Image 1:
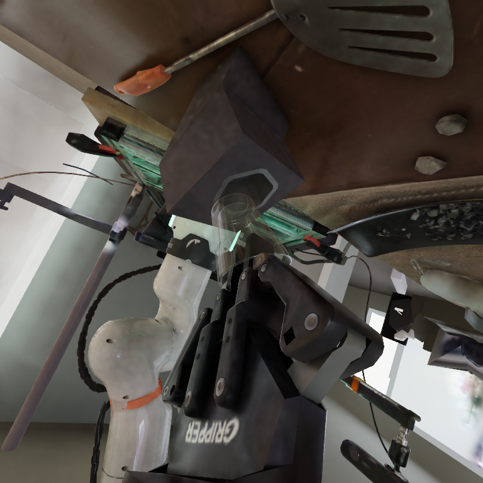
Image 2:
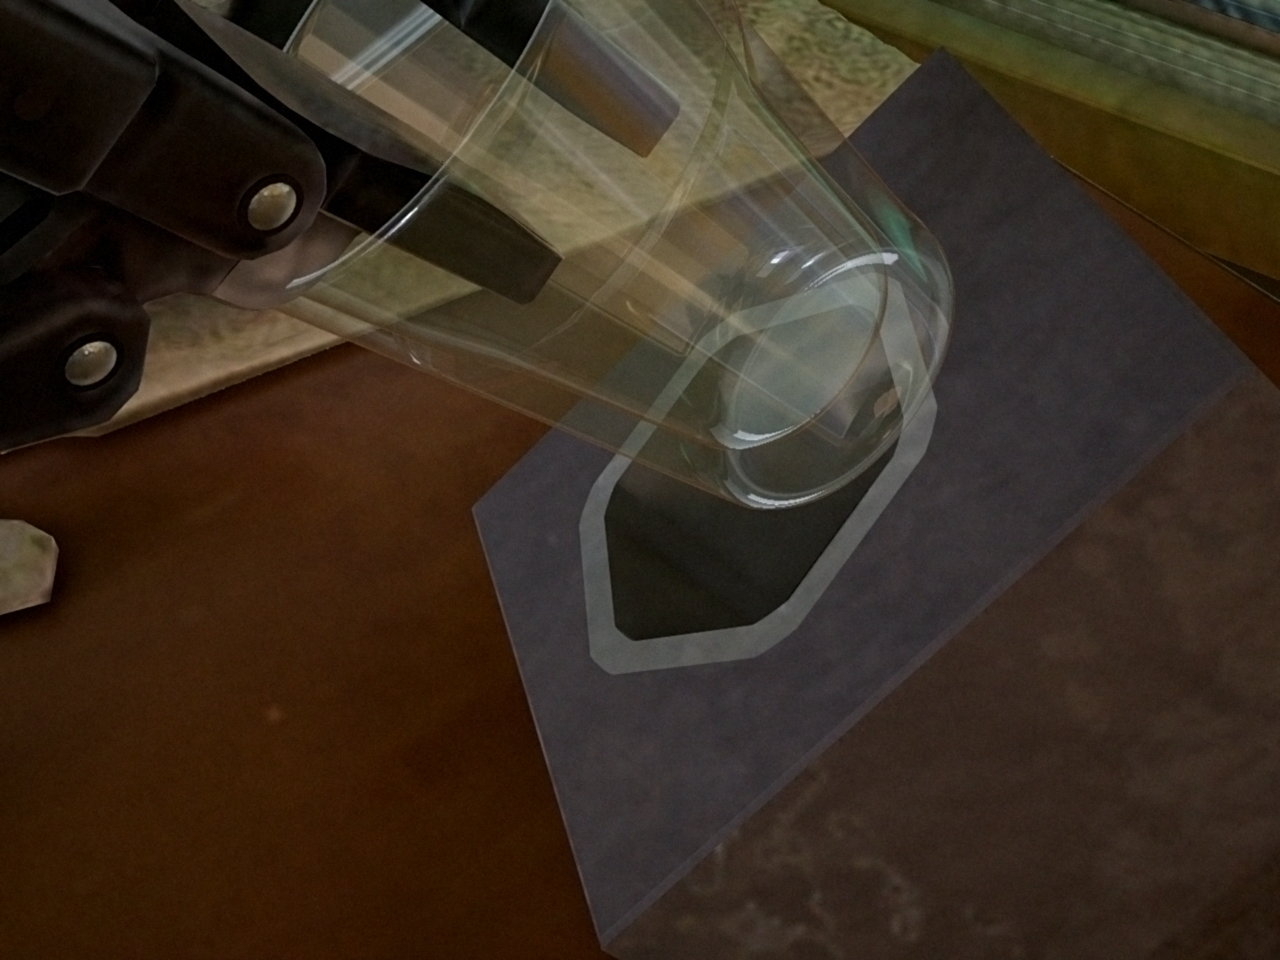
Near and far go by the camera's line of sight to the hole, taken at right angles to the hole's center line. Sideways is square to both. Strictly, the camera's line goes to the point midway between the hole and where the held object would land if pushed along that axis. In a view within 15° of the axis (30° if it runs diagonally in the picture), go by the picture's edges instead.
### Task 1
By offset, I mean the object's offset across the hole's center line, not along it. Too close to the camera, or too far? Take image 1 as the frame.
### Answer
Too far.

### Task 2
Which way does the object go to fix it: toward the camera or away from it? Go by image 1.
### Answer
Toward the camera, 6 mm.

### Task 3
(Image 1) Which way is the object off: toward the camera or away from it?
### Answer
Away from the camera, 6 mm.

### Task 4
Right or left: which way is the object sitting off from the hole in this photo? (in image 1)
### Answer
left

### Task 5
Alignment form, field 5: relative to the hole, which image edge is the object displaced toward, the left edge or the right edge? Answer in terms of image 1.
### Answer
Left edge

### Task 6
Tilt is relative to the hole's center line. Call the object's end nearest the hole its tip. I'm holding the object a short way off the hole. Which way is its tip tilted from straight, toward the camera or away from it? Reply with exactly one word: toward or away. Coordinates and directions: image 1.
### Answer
away
